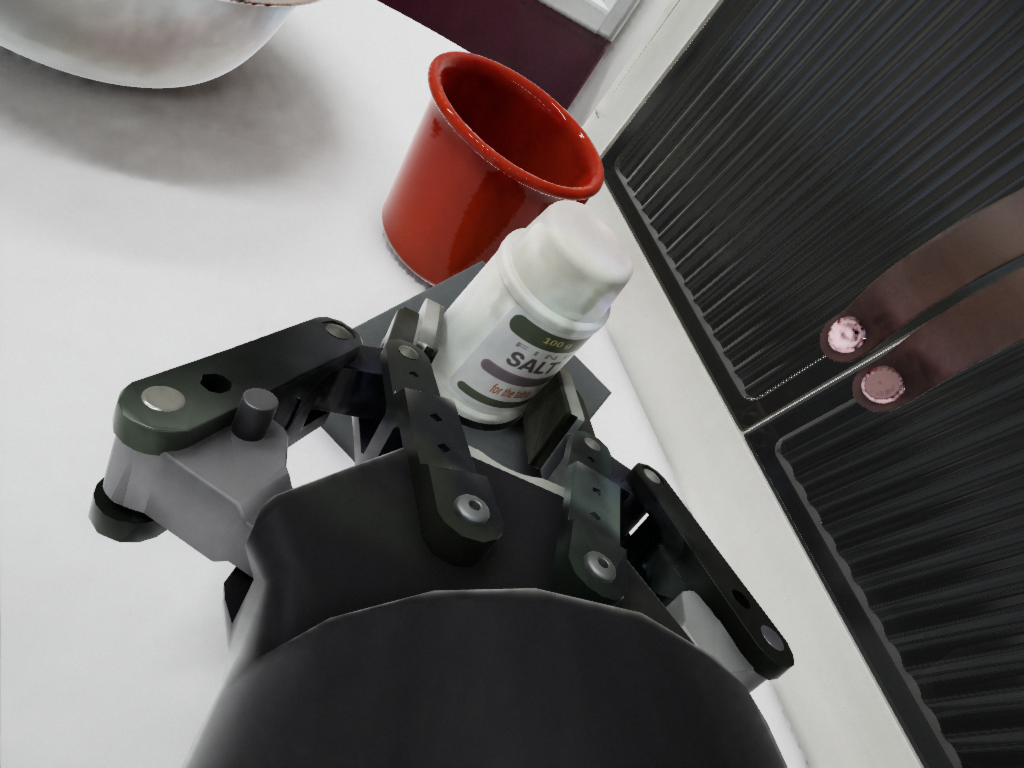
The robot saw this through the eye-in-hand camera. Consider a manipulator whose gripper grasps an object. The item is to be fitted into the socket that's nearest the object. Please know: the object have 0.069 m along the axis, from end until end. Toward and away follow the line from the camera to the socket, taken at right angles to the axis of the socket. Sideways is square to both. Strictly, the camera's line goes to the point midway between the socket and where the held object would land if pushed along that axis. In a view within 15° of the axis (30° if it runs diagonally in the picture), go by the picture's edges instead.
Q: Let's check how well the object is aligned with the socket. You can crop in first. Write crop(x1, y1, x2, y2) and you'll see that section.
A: crop(290, 90, 670, 470)
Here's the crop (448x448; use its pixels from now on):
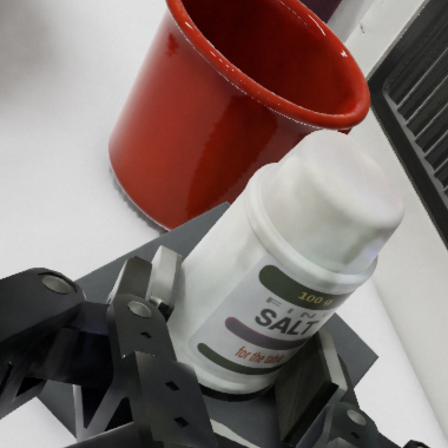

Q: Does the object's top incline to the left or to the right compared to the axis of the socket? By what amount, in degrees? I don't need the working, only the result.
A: 0°

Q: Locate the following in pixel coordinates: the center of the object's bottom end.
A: (219, 329)

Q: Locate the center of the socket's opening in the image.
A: (217, 335)

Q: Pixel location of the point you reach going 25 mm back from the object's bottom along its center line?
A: (261, 280)

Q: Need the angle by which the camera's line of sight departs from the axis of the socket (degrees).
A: 45

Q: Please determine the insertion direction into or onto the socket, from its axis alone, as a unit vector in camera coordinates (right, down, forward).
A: [-0.51, 0.53, 0.68]

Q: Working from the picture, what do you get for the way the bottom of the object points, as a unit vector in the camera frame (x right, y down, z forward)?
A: [-0.51, 0.52, 0.68]

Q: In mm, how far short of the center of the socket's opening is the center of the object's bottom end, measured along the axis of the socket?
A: 2.4 mm

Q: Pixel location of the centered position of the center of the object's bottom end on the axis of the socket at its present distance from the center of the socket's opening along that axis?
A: (220, 331)

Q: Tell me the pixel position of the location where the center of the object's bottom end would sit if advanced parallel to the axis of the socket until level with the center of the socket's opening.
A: (215, 334)
